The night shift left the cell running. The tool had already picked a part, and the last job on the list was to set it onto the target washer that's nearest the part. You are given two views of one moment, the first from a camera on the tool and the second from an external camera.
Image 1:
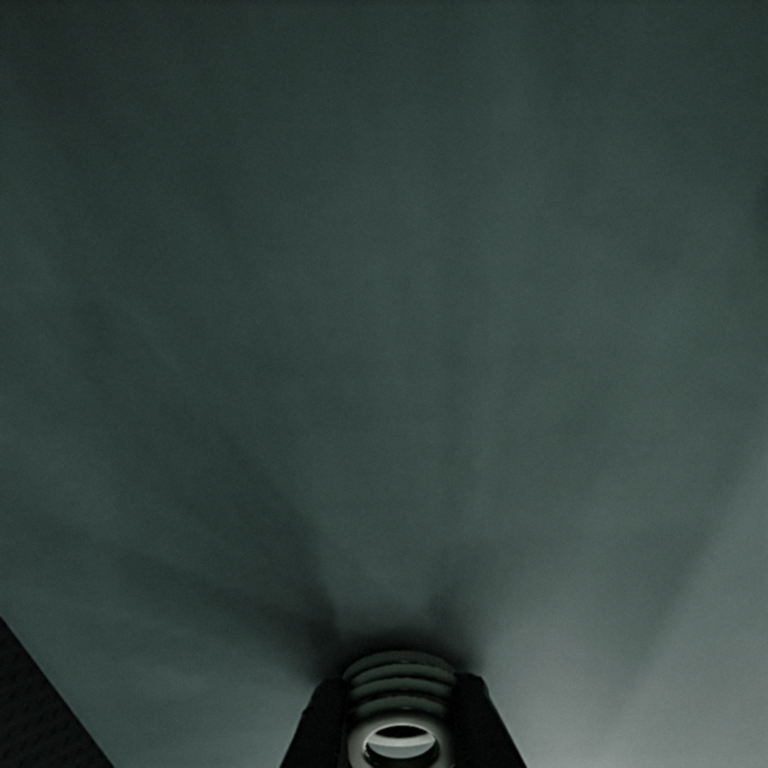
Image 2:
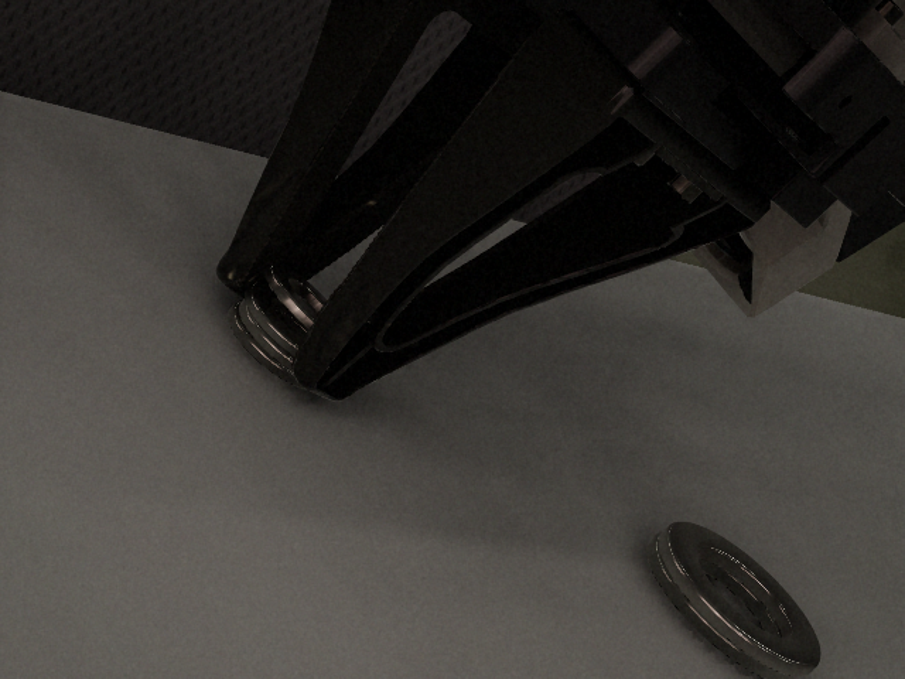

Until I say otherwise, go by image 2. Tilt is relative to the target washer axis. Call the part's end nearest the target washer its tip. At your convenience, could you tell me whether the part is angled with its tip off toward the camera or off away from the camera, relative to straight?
Toward
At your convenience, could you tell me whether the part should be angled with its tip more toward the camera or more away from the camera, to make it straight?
Away
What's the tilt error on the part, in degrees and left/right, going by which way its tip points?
5° left
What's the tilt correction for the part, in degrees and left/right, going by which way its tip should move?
5° right
